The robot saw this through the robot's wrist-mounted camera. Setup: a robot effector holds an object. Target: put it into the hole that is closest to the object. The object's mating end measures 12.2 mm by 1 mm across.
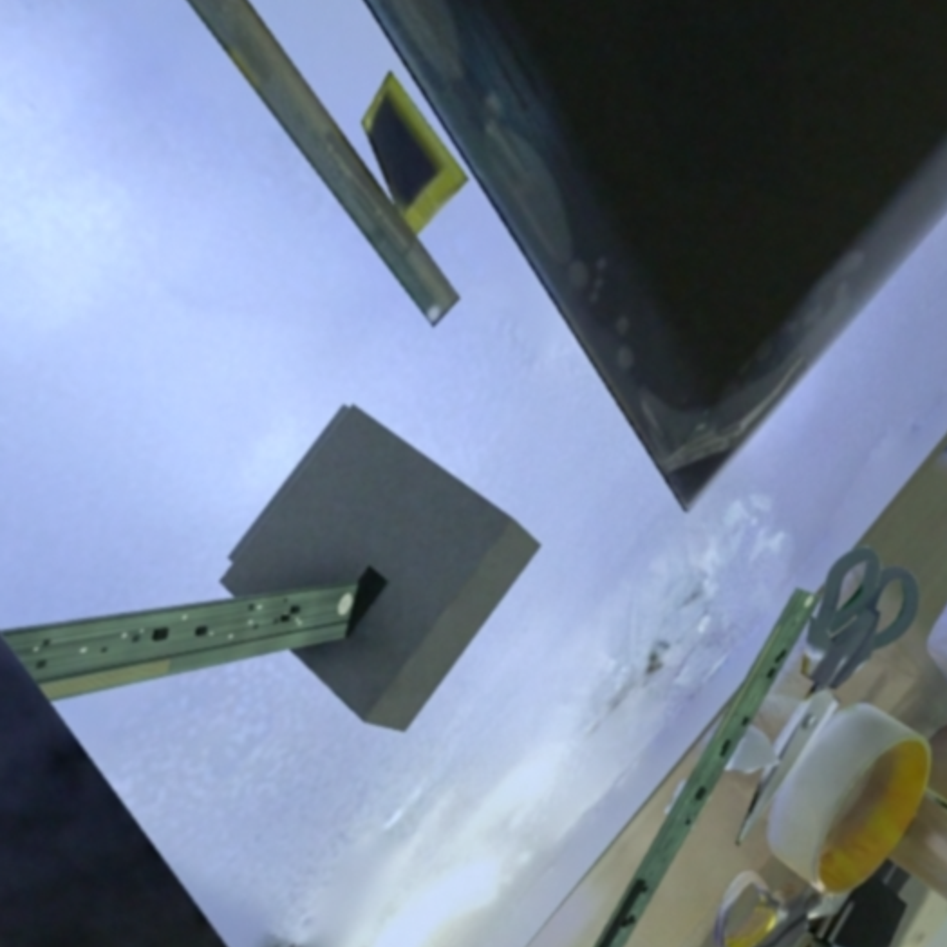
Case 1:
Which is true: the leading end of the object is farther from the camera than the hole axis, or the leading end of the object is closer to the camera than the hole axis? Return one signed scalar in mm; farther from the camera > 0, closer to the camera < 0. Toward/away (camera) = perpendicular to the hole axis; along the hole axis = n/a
-0.8

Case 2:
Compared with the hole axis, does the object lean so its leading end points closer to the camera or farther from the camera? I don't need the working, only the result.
closer

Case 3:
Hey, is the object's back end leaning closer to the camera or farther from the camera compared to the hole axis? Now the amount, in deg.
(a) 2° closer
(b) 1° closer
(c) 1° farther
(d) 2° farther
d

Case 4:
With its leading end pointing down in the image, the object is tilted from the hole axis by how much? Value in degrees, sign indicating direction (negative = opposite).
-17

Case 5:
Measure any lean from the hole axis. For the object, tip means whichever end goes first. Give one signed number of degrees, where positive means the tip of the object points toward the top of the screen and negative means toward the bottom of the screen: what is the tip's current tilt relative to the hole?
17

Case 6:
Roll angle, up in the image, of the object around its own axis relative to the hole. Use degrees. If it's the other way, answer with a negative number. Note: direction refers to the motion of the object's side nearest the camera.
+16

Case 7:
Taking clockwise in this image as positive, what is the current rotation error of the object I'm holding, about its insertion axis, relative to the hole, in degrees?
-16°

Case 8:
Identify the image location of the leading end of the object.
(349, 609)

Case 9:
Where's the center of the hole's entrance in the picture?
(355, 604)

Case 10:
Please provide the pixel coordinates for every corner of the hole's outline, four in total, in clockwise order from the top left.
(369, 564), (388, 581), (341, 645), (322, 627)

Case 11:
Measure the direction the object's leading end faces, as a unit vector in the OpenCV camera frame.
[0.59, 0.13, 0.80]

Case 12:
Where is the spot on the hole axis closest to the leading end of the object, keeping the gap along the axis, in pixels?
(348, 601)

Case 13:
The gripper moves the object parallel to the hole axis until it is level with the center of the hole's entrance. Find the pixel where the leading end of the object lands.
(355, 612)
